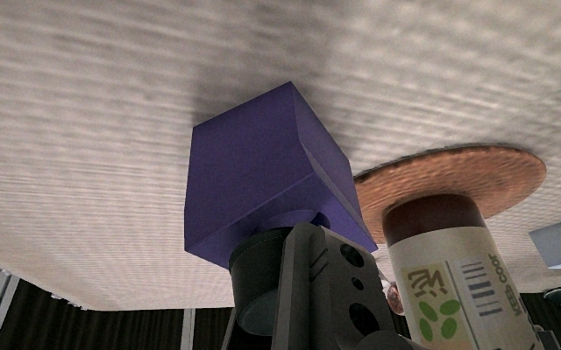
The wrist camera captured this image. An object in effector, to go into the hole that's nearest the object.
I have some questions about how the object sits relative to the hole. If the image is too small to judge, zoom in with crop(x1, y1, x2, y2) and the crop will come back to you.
crop(160, 110, 400, 350)
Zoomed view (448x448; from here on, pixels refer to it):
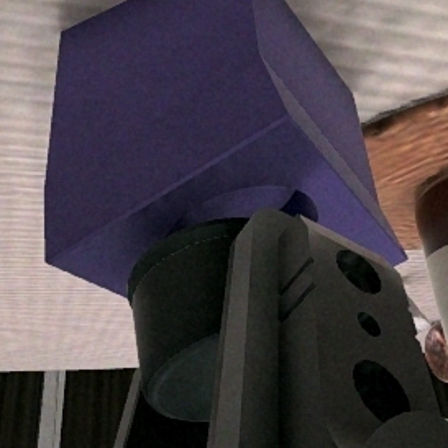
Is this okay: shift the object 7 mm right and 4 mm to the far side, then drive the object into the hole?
No. Tilt the object's tail end 6 deg to the far side, pivoting on its leading end. Then make that move, and guide it straight in.
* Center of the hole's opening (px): (241, 237)
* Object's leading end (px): (214, 276)
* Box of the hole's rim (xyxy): [161, 185, 318, 281]
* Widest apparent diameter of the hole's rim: 162 px
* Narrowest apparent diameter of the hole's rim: 85 px
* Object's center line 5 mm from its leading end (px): (221, 301)
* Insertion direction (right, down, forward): [-0.24, -0.69, 0.68]
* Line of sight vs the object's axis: 56 deg
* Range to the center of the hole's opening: 10.4 cm
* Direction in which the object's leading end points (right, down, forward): [-0.24, -0.62, 0.75]
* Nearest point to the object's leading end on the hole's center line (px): (254, 276)
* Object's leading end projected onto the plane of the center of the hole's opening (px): (203, 235)
